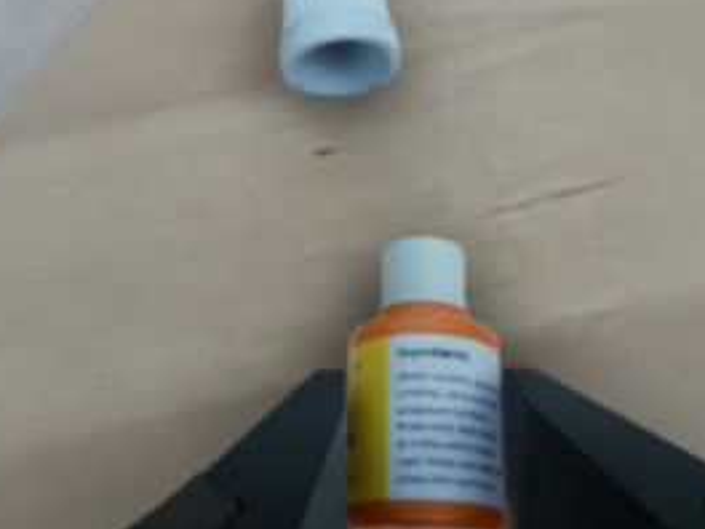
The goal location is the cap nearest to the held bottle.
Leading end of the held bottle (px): (422, 254)
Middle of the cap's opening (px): (341, 68)
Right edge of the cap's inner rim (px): (391, 61)
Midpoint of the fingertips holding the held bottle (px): (421, 410)
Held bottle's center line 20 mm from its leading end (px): (423, 401)
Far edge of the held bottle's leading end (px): (423, 270)
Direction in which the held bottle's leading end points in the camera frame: [0.05, -0.90, 0.43]
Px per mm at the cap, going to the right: 7.0
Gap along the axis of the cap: 29 mm
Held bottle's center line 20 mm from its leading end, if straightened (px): (444, 403)
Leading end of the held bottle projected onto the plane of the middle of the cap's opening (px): (395, 68)
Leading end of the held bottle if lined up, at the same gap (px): (364, 256)

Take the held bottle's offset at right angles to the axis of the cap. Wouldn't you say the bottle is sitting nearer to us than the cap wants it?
No

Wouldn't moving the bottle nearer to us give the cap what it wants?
Yes

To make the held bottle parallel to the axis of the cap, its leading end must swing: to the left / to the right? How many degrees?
7° left

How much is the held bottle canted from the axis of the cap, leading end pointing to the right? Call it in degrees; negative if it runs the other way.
7

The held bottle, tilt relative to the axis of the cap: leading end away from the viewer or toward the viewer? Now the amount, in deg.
6° away

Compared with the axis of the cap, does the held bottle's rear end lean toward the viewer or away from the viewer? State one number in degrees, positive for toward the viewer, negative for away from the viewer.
6
